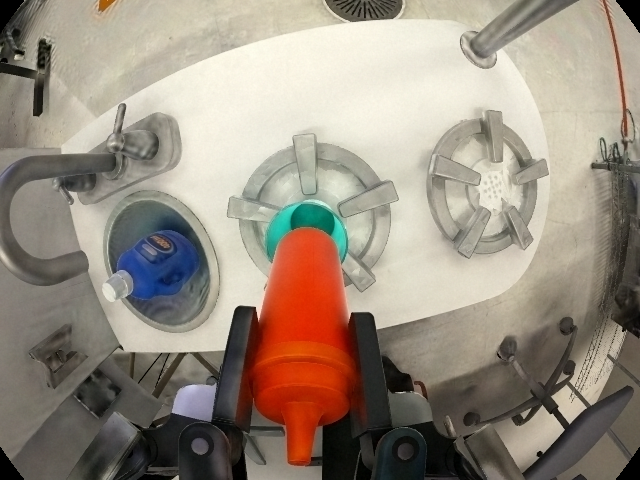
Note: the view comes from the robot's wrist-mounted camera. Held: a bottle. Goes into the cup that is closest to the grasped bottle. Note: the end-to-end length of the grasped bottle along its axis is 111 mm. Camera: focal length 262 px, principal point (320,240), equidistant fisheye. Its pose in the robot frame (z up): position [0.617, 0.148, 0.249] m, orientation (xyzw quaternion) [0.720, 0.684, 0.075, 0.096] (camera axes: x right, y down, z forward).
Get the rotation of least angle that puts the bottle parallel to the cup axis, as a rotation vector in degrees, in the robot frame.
[2, -12, 0]

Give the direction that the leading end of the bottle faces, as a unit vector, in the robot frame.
[-0.21, -0.04, -0.98]

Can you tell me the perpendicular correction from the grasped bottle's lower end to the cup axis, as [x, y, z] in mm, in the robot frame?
[-5.6, -0.5, 0.0]

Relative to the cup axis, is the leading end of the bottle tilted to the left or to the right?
left

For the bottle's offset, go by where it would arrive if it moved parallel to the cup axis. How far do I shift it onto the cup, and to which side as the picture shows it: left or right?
2.2 mm to the left

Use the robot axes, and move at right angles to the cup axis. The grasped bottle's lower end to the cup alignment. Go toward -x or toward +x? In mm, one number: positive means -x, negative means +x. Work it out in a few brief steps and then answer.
Move to the right ≈ -2.2 mm, along [0.31, 0.95, 0.00]
Move further from the camera ≈ -5.2 mm, along [0.95, -0.31, 0.00]
x: -2.2 × 0.31 + -5.2 × 0.95 = -5.6 mm
So: +5.6

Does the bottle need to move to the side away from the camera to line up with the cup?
No

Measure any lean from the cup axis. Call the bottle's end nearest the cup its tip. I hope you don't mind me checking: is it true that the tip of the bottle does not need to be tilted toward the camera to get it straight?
Yes

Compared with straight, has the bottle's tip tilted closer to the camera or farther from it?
Closer to the camera.
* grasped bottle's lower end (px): (307,255)
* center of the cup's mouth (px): (306,243)
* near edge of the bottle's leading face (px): (315,227)
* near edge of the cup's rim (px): (316,205)
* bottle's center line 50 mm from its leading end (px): (304,315)
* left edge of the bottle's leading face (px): (276,248)
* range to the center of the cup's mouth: 15.1 cm
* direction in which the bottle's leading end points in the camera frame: [-0.02, -0.44, 0.90]
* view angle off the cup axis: 15°
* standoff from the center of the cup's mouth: 4.0 mm
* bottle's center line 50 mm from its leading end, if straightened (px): (298,293)
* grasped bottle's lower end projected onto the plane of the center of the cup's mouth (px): (307,253)
